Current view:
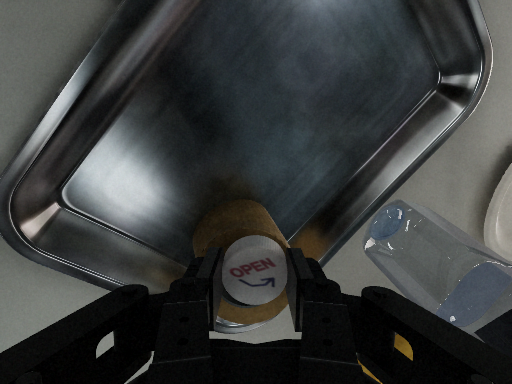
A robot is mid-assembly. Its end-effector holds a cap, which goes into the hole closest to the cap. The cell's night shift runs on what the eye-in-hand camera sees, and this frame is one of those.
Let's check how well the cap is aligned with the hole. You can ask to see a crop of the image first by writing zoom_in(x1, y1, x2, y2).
zoom_in(180, 160, 360, 340)
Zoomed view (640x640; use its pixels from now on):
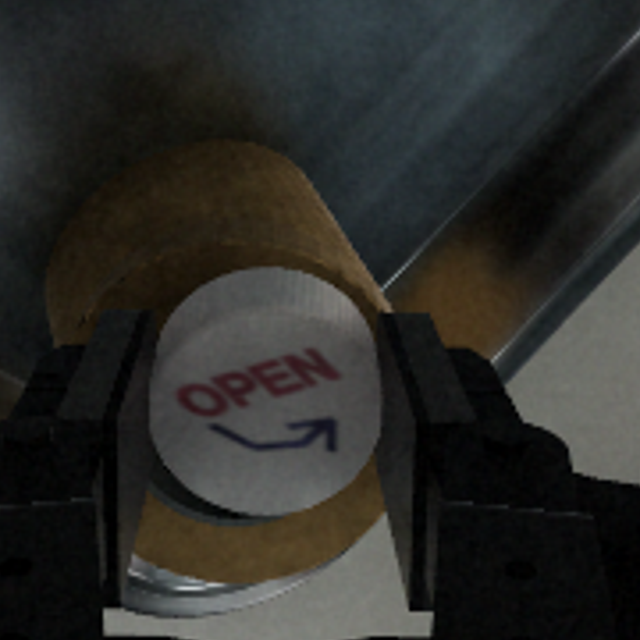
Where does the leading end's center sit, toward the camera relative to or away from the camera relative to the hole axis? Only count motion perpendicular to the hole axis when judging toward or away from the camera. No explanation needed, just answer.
Toward
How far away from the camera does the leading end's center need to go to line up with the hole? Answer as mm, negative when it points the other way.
13.3
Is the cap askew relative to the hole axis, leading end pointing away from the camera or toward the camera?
Toward
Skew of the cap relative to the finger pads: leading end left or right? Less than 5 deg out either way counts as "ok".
ok
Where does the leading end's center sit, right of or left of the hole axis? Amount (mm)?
Right, 4.3 mm
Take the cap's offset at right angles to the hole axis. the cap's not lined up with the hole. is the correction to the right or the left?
to the left
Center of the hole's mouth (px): [236, 418]
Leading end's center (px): [265, 369]
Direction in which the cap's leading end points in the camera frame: [0.01, -0.25, 0.97]
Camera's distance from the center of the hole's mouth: 18.1 cm
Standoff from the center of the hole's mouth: 12.8 mm
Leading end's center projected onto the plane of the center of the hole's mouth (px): [265, 337]
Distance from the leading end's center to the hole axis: 14.0 mm
